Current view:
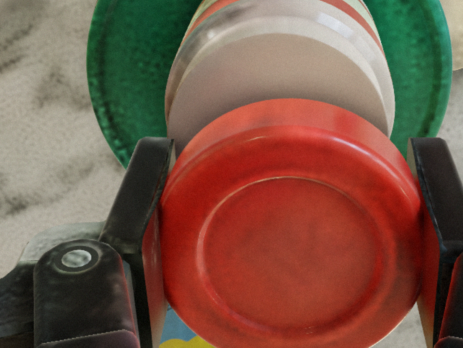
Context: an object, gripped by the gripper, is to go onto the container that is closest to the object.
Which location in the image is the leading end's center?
(290, 215)
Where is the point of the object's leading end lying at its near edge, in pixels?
(295, 97)
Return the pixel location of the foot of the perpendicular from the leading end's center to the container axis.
(276, 160)
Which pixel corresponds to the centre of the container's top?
(277, 139)
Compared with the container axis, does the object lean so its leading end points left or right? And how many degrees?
Right, 1°
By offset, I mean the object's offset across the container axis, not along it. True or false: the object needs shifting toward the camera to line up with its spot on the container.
True
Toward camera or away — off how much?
10 mm away from the camera.
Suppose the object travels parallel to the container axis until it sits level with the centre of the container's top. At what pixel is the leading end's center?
(291, 192)
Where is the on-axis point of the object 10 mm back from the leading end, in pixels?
(289, 246)
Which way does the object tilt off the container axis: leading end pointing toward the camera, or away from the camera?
Toward
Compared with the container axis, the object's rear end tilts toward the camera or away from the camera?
Away
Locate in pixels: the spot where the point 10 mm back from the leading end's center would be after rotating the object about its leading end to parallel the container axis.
(290, 244)
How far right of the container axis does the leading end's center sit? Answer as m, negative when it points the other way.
0.003
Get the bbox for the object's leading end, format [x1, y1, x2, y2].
[164, 98, 418, 320]
